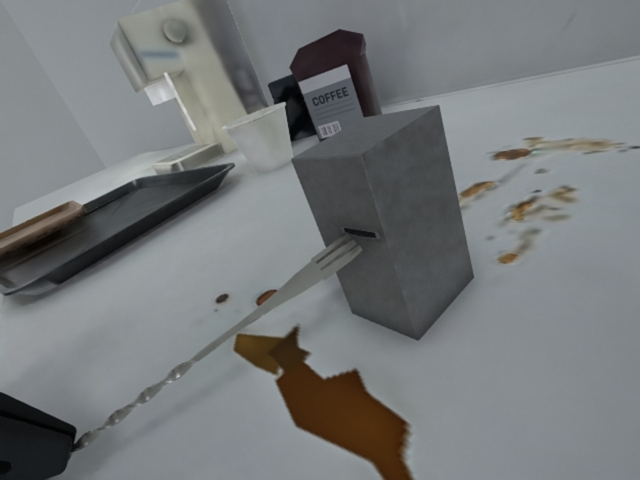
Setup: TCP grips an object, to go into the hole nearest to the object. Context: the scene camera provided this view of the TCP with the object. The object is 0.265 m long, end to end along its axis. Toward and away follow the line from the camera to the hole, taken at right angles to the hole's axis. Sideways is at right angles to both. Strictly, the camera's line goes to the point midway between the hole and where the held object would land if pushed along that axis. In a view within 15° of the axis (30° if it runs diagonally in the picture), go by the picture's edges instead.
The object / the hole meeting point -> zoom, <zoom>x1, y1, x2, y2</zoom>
<zoom>230, 190, 410, 370</zoom>
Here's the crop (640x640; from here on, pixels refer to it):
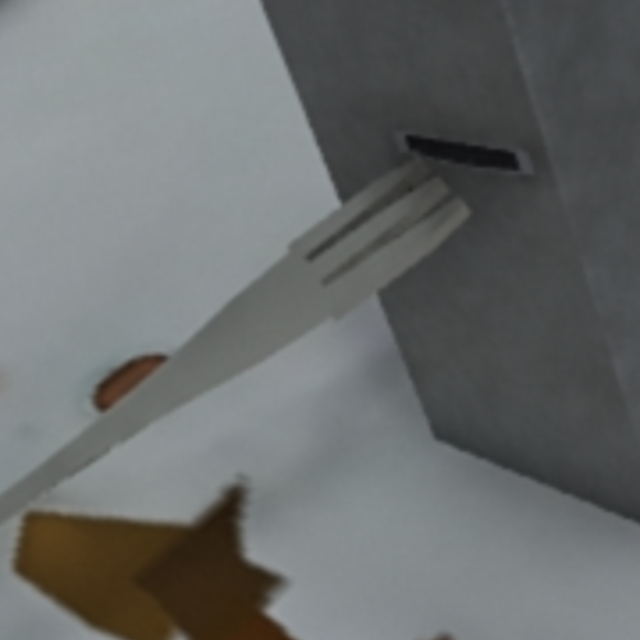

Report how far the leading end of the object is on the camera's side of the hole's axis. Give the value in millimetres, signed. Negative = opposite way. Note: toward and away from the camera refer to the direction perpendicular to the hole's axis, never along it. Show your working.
Leading end at (444, 183), hole at (460, 153)
Gap along the axis ≈ 4.9 mm
Pushed straight in, it lands at (475, 158)
Its miss has a component of 8.0 px toward the camera
Scale that way ≈ 5.44 px/mm
Offset = 8.0 / 5.44 = 1.5 mm
=> 1.5

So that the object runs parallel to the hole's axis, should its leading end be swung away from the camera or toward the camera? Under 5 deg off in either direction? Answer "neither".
Away
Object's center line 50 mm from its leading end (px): (44, 472)
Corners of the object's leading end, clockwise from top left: (417, 155), (466, 204), (473, 214), (423, 164)
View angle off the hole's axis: 56 deg
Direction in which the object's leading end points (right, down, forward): [0.81, -0.58, 0.02]
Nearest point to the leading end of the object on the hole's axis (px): (429, 178)
